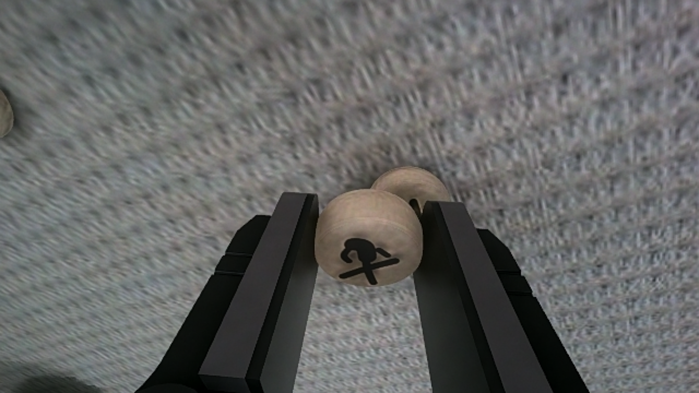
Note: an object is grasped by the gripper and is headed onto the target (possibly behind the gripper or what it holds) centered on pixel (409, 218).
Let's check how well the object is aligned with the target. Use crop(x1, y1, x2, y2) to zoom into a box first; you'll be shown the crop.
crop(230, 40, 490, 300)
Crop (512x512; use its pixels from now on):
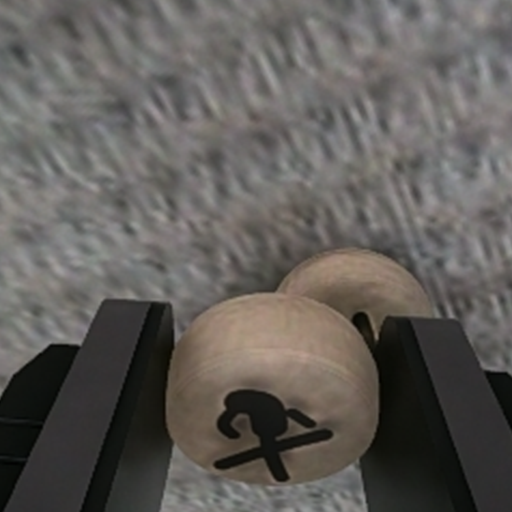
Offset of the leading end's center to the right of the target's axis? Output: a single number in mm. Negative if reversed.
-11
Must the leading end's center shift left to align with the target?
No
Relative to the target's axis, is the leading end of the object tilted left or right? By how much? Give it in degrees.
1° right
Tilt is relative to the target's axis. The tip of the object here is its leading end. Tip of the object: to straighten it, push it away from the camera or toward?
Away
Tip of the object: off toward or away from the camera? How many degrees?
Toward, 10°
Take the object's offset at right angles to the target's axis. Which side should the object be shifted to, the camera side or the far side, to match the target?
The far side, 7 mm.
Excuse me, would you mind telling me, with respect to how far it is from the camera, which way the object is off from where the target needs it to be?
Too near the camera
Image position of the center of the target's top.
(351, 350)
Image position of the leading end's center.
(271, 361)
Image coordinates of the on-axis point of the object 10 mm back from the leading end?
(270, 426)
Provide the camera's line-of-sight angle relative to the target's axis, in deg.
36
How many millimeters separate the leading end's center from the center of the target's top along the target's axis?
11 mm
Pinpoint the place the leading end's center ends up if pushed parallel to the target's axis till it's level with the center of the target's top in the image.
(272, 314)
